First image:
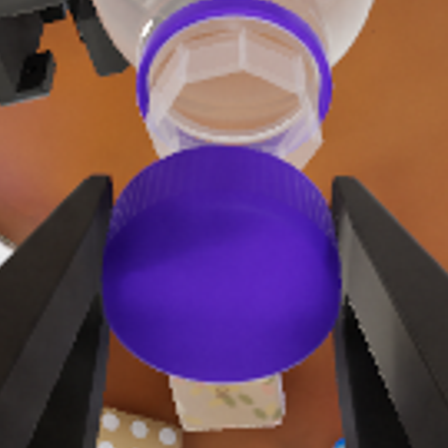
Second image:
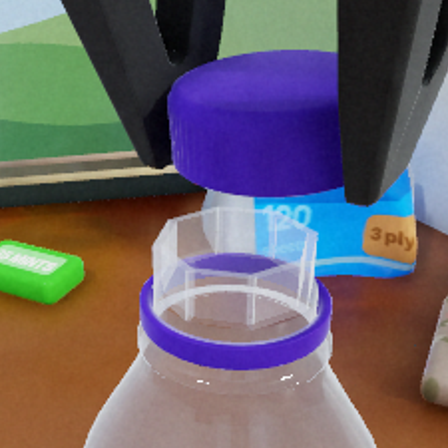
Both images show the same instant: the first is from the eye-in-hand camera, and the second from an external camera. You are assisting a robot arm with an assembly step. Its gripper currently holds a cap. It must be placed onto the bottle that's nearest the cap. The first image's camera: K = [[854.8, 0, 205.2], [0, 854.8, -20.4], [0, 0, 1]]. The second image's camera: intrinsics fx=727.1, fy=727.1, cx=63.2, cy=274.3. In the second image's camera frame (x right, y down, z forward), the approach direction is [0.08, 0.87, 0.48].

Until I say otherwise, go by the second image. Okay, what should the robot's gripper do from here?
Tilt the cap's tail end 2 degrees right and 4 degrees away from the camera, pivoting on its leading end. Move the cap 4.9 mm left and 6.5 mm towards the camera. Then push it straight on.
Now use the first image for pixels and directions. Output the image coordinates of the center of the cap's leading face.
[221, 236]
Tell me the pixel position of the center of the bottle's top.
[234, 135]
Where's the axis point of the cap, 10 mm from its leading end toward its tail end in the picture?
[220, 293]
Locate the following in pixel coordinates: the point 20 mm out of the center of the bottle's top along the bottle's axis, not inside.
[235, 243]
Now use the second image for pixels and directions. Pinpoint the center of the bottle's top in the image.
[234, 238]
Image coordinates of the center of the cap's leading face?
[273, 153]
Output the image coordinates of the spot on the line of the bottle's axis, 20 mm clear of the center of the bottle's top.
[240, 107]
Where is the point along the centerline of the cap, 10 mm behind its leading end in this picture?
[274, 87]
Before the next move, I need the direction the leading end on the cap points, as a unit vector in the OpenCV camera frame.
[0.13, 0.84, 0.52]
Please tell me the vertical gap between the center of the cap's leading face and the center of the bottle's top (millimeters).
11.1 mm
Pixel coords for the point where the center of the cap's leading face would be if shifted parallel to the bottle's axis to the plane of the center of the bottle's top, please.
[269, 221]
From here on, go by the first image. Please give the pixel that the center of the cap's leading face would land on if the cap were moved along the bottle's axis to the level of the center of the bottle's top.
[221, 178]
